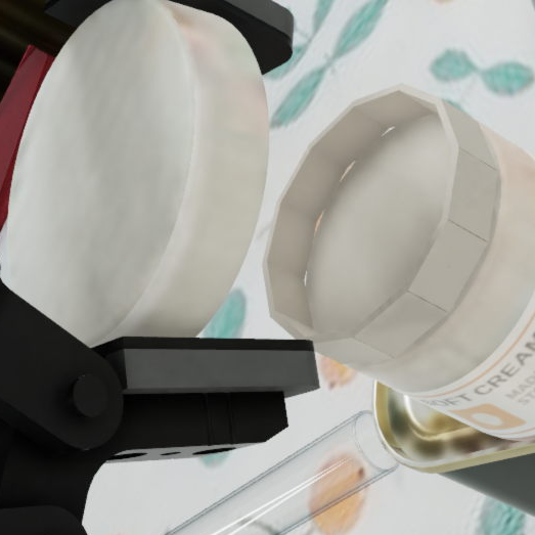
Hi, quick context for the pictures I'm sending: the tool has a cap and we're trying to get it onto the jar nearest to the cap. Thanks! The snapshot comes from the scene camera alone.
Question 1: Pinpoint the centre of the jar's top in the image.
[353, 209]
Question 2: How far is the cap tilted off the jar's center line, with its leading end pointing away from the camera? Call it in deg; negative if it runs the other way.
6.5
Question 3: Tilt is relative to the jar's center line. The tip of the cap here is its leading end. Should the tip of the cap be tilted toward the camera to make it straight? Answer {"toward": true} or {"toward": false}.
{"toward": true}
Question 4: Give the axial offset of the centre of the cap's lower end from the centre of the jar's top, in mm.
37
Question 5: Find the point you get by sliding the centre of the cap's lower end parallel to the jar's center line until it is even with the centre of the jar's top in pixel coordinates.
[336, 274]
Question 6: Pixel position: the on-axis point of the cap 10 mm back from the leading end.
[105, 171]
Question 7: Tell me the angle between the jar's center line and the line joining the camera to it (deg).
56.0
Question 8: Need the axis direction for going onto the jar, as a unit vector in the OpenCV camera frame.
[0.78, 0.46, 0.43]
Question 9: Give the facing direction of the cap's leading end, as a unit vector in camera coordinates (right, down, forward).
[0.80, 0.25, 0.54]
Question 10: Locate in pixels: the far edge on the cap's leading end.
[87, 144]
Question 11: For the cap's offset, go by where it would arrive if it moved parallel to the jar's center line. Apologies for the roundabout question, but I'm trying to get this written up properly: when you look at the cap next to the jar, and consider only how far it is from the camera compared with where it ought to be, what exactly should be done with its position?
Move it farther from the camera
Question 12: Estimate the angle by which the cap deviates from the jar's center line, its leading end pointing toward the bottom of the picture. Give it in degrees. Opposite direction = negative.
-11.9
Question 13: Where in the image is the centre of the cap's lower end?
[161, 184]
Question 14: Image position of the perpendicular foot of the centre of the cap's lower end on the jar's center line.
[183, 115]
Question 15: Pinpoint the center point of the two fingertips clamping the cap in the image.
[262, 206]
